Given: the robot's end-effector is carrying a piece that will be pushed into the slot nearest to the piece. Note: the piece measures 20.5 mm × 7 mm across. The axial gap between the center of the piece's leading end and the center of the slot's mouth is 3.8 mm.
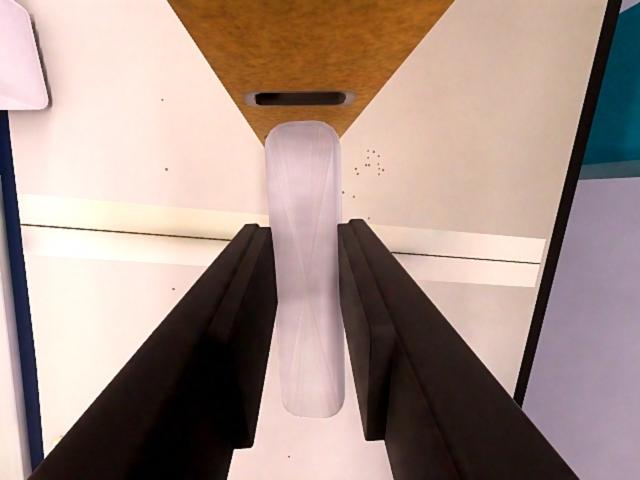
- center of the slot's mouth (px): (300, 99)
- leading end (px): (301, 121)
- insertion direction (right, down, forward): [-0.04, -0.98, -0.18]
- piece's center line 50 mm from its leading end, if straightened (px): (310, 300)
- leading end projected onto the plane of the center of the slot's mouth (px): (300, 106)

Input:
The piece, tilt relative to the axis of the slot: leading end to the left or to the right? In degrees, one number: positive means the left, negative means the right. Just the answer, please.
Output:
0

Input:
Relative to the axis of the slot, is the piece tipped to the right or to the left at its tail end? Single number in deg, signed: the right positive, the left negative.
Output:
0

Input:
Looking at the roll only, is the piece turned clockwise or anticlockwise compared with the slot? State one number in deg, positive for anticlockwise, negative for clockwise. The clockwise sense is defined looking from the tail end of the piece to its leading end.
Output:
+11

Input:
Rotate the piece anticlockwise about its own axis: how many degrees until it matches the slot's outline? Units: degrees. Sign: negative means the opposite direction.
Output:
-11

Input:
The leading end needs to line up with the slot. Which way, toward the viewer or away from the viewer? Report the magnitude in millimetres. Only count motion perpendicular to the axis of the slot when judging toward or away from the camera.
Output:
toward, 5 mm

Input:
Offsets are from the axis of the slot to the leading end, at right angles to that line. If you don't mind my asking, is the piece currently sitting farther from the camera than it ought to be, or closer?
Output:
farther

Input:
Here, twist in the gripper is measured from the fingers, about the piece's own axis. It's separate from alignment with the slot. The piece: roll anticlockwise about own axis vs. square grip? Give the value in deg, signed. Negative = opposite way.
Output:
+7

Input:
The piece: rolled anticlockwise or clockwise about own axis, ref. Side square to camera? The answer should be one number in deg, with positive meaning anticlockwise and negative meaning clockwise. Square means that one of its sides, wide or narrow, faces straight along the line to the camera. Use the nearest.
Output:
+8
